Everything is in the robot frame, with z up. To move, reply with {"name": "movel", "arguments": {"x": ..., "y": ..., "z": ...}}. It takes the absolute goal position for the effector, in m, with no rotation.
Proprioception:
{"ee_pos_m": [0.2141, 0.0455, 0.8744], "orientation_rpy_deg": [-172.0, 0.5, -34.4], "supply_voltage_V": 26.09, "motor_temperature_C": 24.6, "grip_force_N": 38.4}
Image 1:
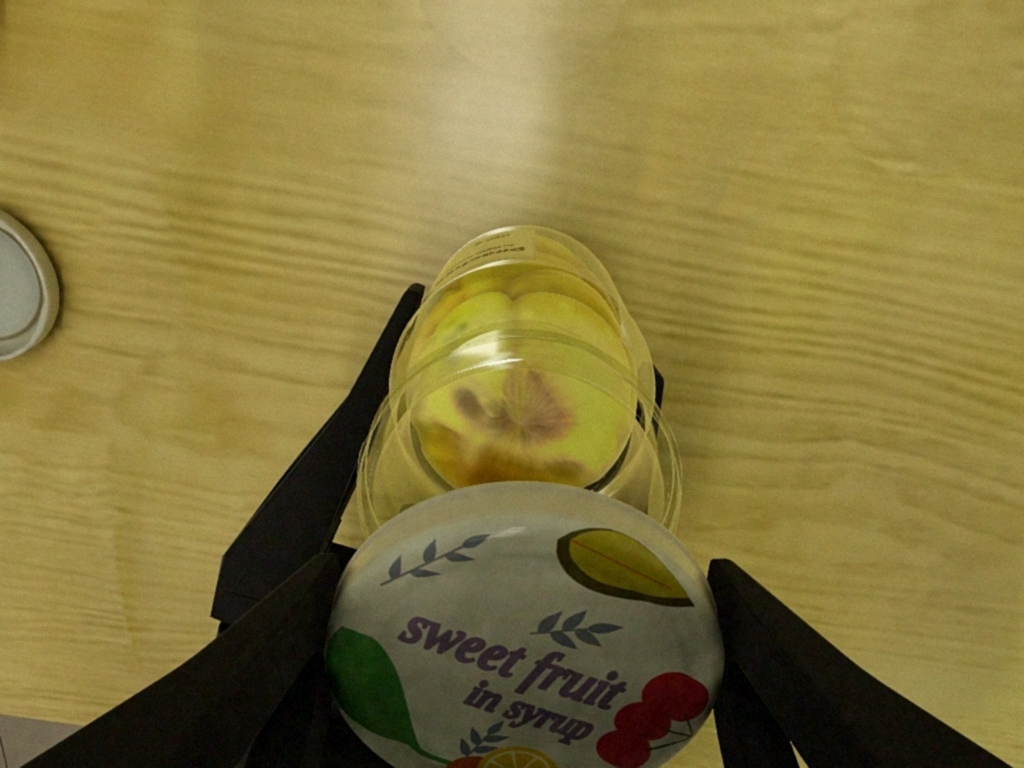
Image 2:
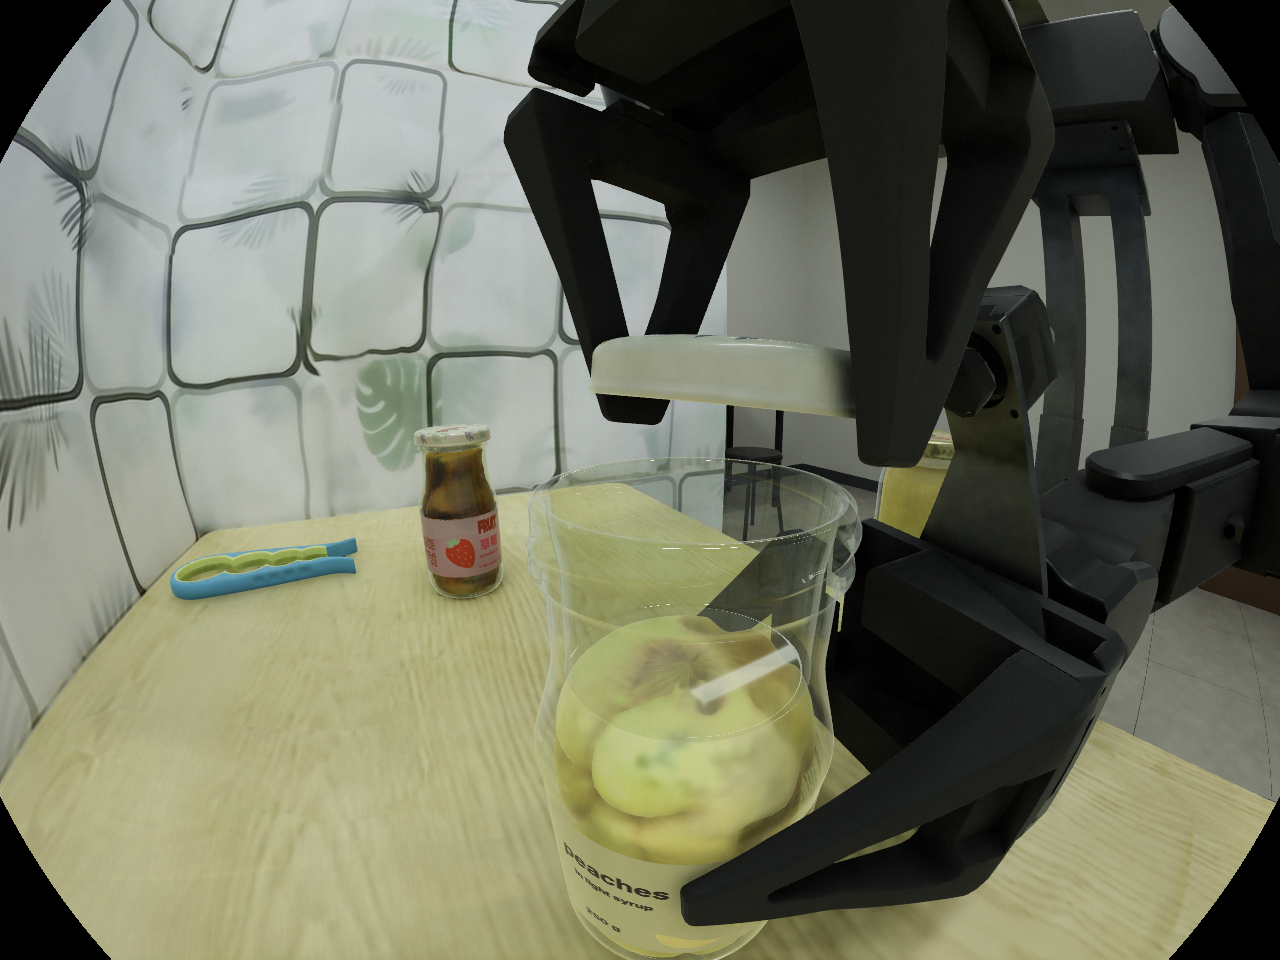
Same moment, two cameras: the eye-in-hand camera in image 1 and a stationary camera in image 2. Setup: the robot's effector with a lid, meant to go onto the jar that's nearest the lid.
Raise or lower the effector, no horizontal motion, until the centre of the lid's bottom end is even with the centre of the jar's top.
{"name": "movel", "arguments": {"x": 0.2141, "y": 0.0455, "z": 0.8617}}
